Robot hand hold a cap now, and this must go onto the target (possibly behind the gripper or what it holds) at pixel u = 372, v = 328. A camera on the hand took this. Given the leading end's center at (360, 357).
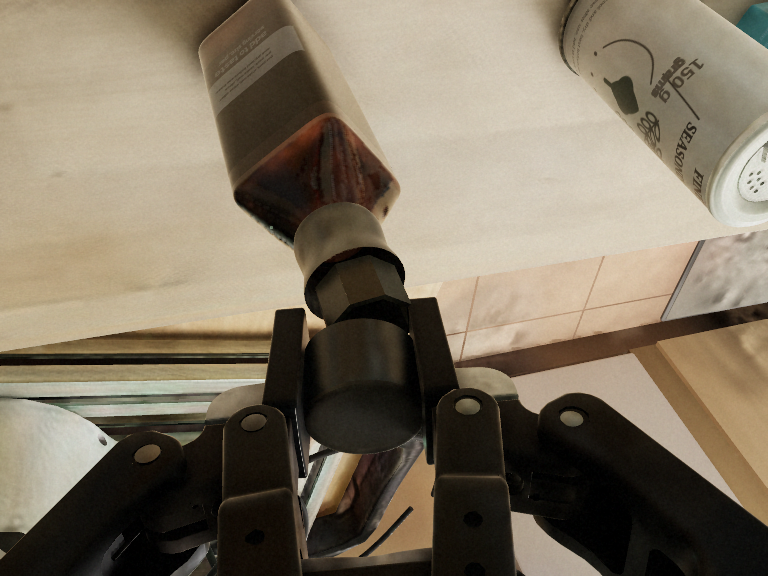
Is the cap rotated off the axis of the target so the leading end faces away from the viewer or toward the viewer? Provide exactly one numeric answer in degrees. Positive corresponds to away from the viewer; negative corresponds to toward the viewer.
3
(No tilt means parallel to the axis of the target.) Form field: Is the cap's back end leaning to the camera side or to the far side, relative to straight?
The back end leans 3° to the camera side.
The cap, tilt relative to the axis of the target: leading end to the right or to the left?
right
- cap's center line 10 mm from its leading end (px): (362, 391)
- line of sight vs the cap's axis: 50°
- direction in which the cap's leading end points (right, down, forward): [-0.07, -0.70, 0.71]
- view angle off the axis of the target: 50°
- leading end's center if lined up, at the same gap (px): (379, 348)
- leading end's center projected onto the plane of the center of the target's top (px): (353, 337)
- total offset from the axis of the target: 5 mm
